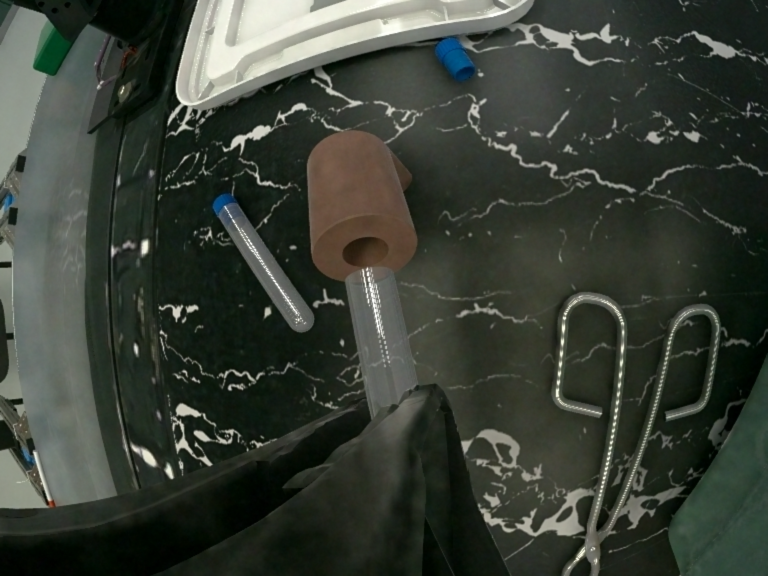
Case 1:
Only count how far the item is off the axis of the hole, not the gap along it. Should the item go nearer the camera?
No
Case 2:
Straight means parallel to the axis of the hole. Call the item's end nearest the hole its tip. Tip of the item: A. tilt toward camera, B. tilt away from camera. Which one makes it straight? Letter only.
B
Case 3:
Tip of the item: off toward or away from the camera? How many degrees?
Toward, 12.6°
